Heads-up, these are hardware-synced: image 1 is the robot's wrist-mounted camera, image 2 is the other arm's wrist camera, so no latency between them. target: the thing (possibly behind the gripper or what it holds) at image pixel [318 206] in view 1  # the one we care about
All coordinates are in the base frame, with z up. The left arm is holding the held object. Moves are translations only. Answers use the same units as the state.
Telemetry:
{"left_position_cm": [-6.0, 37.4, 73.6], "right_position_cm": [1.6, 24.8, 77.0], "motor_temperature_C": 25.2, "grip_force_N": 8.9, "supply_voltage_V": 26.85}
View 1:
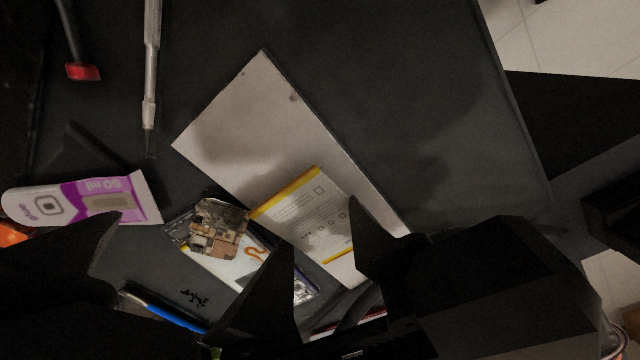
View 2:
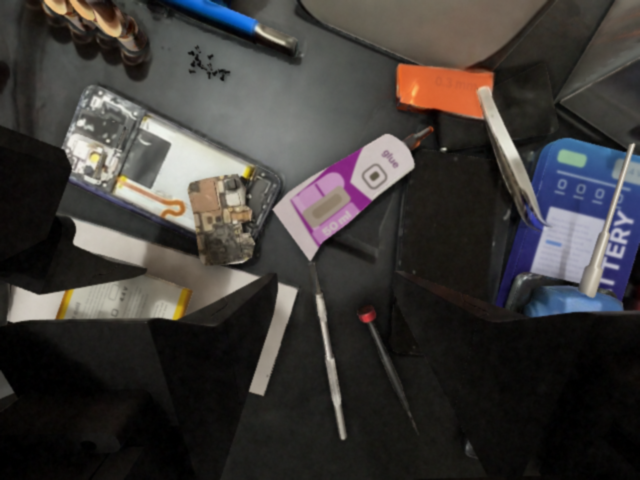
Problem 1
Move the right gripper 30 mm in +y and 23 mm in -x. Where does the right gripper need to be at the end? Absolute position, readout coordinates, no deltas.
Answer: [-0.7, 27.8, 77.0]

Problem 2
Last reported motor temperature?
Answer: 25.2 C

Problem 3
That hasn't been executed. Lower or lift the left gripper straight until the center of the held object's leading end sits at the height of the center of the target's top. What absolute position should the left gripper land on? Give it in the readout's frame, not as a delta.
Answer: [-6.0, 37.4, 71.6]
